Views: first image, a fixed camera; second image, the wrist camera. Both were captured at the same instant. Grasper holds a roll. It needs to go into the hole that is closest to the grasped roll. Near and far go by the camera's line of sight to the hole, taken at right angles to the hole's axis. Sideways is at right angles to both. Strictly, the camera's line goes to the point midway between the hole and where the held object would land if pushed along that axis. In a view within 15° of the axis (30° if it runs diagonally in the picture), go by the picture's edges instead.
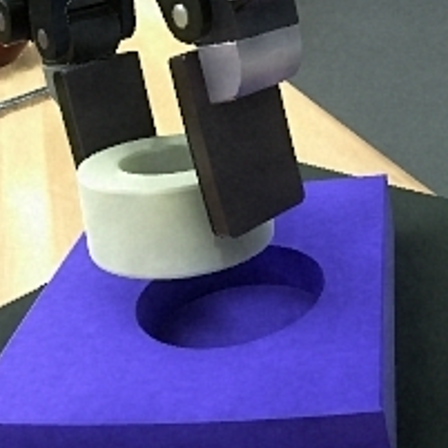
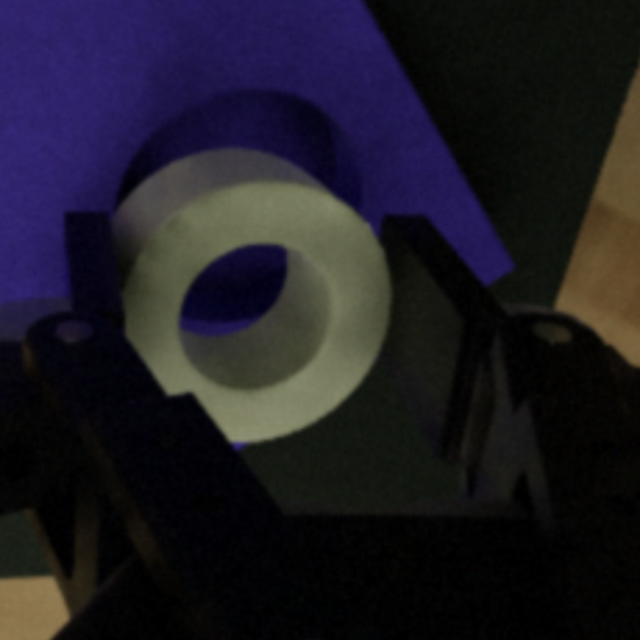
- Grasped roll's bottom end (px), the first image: (182, 241)
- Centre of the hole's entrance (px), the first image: (228, 291)
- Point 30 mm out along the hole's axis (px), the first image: (202, 174)
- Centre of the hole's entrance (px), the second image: (239, 211)
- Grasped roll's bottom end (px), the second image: (220, 272)
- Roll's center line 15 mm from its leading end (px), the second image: (247, 306)
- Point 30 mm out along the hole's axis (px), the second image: (297, 292)
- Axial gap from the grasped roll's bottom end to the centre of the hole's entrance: 13.8 mm
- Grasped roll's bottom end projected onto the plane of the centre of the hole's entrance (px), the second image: (198, 236)
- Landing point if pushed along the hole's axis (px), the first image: (195, 292)
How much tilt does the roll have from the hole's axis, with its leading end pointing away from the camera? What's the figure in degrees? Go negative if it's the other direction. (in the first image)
-4
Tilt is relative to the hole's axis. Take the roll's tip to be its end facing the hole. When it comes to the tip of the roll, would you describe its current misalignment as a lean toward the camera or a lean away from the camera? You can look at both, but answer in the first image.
Toward
